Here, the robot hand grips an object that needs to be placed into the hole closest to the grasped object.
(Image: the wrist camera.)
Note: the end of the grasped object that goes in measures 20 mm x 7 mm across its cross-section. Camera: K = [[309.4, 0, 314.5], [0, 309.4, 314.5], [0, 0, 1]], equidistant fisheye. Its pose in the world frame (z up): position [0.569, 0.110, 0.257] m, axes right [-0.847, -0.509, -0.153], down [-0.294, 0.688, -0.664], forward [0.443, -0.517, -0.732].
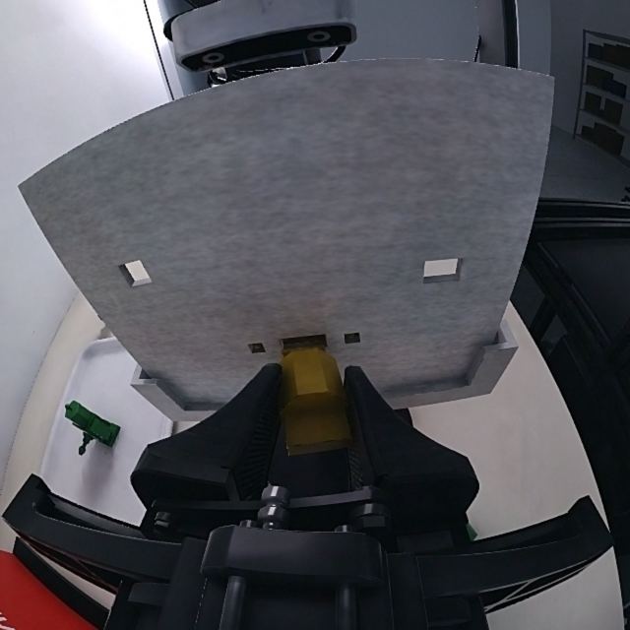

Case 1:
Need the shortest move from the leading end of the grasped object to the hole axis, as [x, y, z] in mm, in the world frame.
[-0.1, 0.0, 0.1]

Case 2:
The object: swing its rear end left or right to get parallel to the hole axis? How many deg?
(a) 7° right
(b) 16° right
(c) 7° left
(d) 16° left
c

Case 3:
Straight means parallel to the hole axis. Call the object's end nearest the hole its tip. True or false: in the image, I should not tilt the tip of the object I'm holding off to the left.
True

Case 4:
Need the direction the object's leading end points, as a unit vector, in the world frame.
[0.64, -0.73, -0.24]

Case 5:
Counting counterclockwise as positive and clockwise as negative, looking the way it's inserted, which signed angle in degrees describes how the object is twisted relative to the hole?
-7°

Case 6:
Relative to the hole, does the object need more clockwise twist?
No.

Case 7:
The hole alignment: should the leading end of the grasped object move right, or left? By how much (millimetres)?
0.0 mm

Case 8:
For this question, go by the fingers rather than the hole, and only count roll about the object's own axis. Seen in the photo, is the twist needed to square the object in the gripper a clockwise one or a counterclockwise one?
It's a clockwise twist.

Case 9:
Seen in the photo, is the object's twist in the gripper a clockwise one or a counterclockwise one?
It's a counterclockwise twist.

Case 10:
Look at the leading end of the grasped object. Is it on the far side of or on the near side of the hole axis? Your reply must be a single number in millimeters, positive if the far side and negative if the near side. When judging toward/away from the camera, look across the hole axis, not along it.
0.1

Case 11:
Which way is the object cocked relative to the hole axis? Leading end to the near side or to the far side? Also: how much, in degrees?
far side, 14°
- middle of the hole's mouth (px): (303, 343)
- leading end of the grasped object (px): (303, 351)
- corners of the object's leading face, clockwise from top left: (280, 348), (324, 342), (324, 354), (282, 359)
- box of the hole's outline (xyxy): [278, 335, 327, 351]
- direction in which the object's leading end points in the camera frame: [-0.14, -0.53, 0.84]
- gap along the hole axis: 4.7 mm
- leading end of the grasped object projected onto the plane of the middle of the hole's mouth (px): (303, 343)
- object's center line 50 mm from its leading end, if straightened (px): (301, 456)
